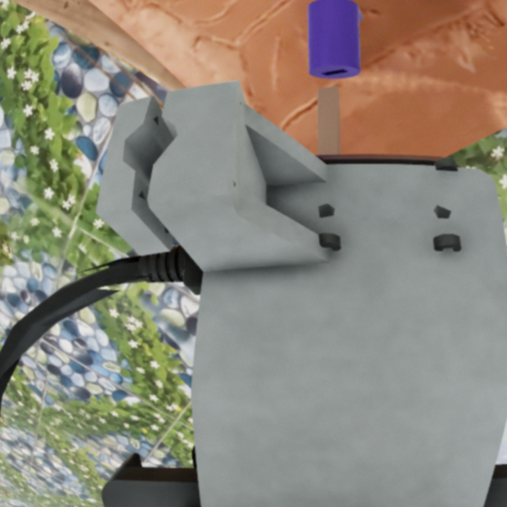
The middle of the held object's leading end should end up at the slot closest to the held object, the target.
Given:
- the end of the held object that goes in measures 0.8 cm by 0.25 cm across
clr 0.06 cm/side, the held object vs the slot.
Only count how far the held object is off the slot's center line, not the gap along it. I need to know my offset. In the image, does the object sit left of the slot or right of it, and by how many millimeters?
Left of it, 2 mm
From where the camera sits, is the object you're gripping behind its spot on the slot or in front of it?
In front
